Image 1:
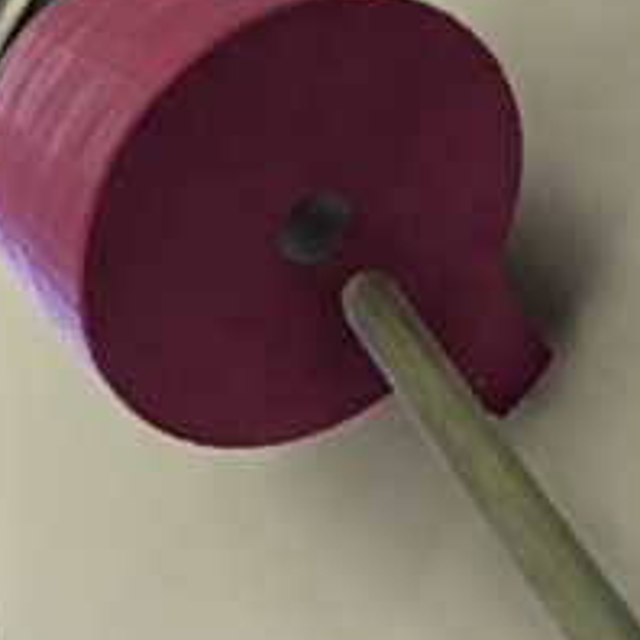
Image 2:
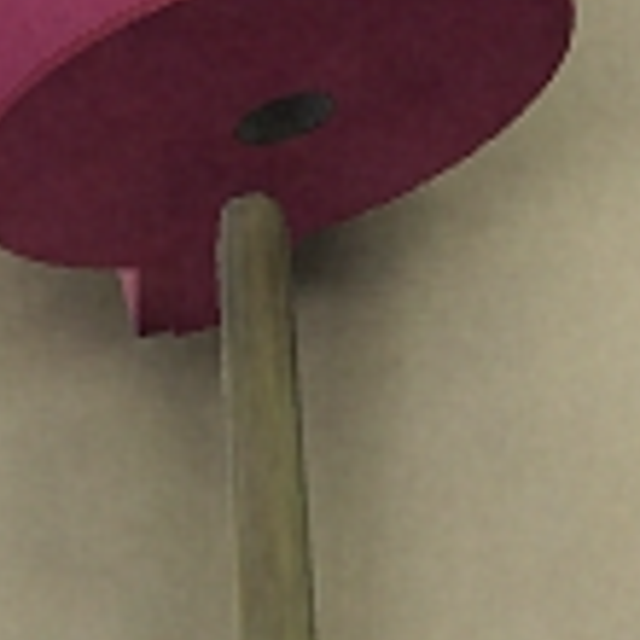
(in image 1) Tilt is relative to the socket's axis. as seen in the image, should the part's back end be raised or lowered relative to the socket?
it should be raised.

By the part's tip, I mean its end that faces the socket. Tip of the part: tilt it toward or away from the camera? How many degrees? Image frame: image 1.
Away, 5.6°

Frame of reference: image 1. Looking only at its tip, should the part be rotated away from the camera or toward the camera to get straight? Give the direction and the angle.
Away from the camera, 5.6°

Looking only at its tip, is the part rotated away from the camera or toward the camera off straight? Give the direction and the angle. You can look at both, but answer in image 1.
Toward the camera, 5.6°

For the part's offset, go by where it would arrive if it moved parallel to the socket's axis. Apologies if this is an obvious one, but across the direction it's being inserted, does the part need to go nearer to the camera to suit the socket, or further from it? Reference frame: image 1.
nearer

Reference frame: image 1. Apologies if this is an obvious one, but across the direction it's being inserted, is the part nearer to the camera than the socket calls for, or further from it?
further

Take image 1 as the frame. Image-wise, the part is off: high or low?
Low
